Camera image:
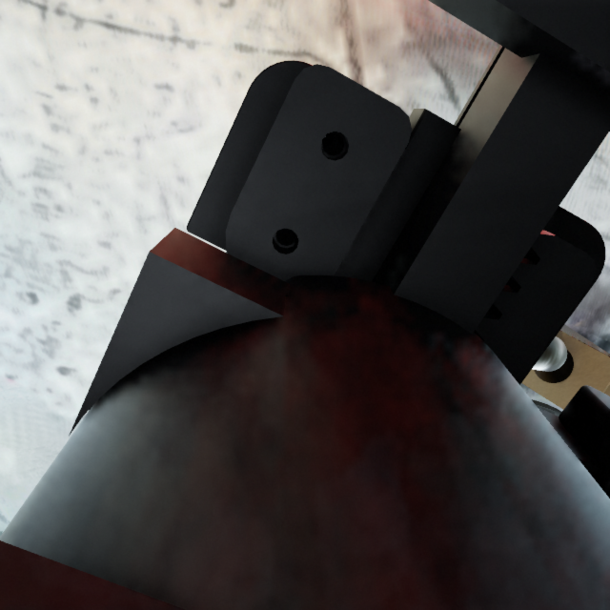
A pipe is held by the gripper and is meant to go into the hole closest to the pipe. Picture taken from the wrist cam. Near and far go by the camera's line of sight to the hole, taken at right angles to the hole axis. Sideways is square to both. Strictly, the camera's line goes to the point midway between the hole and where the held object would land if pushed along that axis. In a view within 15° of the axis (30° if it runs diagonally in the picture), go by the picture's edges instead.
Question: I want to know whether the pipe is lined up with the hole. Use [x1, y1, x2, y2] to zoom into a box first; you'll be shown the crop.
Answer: [490, 270, 610, 390]
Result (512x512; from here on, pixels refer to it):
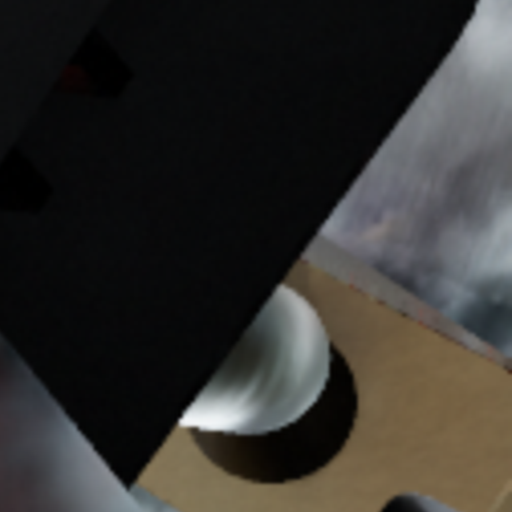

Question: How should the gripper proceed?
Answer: Swing the pipe's back end 4 deg up in the image and 6 deg away from the camera, pivoting on its leading end. Move the pipe 4.3 mm down in the image and 4.0 mm towards the camera. Then slide it straight in.

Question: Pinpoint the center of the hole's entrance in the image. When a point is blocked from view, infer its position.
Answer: [268, 400]

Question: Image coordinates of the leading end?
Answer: [246, 355]

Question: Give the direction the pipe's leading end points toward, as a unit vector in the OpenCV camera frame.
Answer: [0.64, 0.14, 0.76]

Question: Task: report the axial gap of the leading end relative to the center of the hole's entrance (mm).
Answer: 3.9 mm

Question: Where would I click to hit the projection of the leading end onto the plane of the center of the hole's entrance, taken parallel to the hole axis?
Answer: [256, 360]
